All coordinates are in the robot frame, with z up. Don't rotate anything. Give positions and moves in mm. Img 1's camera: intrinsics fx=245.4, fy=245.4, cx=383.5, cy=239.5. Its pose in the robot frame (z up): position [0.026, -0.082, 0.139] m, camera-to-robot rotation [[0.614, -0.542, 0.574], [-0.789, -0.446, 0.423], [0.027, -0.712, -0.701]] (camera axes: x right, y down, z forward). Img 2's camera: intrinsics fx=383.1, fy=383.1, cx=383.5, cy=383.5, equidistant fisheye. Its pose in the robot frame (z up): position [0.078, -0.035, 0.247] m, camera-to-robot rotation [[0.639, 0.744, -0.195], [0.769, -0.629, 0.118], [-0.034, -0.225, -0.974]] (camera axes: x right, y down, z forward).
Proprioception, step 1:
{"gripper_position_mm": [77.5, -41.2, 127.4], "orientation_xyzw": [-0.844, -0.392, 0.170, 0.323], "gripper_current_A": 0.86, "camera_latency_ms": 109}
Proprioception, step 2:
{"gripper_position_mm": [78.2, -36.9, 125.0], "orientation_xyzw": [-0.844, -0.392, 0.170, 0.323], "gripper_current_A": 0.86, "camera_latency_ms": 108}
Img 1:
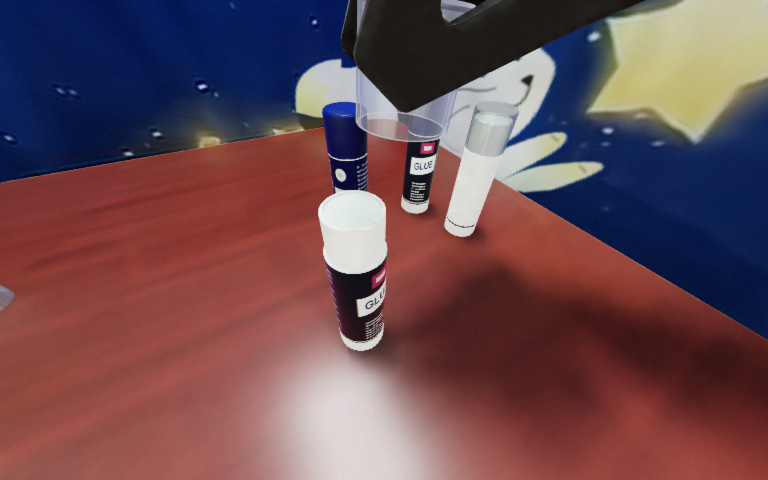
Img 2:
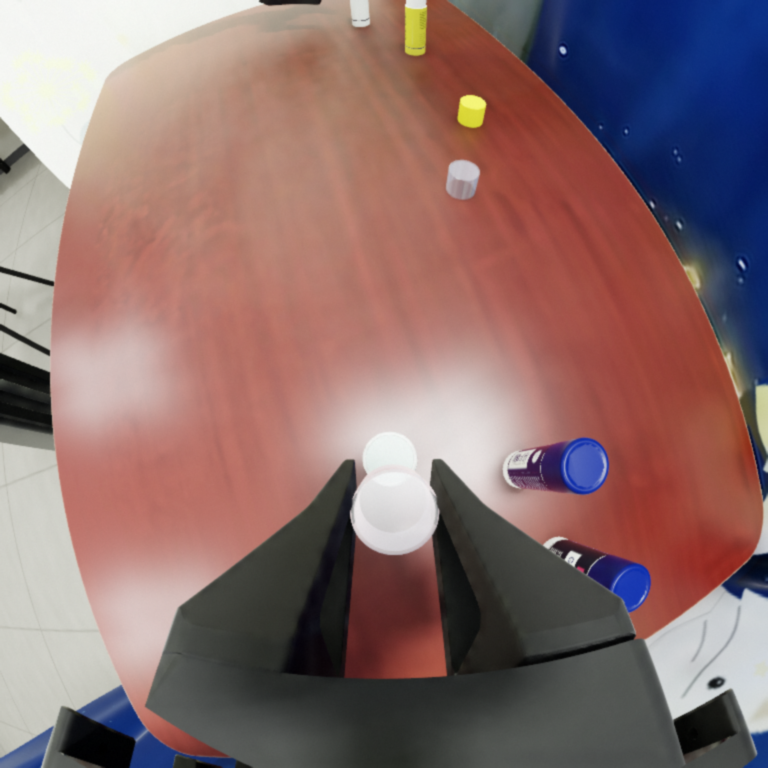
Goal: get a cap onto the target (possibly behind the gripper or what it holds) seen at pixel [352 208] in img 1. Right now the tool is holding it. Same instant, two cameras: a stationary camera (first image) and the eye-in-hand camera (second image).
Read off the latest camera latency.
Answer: 108 ms
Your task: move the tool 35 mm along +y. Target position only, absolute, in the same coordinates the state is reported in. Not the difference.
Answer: [78.2, -1.9, 125.0]
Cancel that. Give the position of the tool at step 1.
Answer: [77.5, -41.2, 127.4]
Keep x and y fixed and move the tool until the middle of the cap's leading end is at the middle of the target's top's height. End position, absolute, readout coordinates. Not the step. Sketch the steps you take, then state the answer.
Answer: Now at [78.2, -36.9, 125.0]
Move by [0.0, 0.0, -25.3]
x: 78.2 + 0.0 = 78.2
y: -36.9 + 0.0 = -36.9
z: 125.0 - 25.3 = 99.7
So: [78.2, -36.9, 99.7]
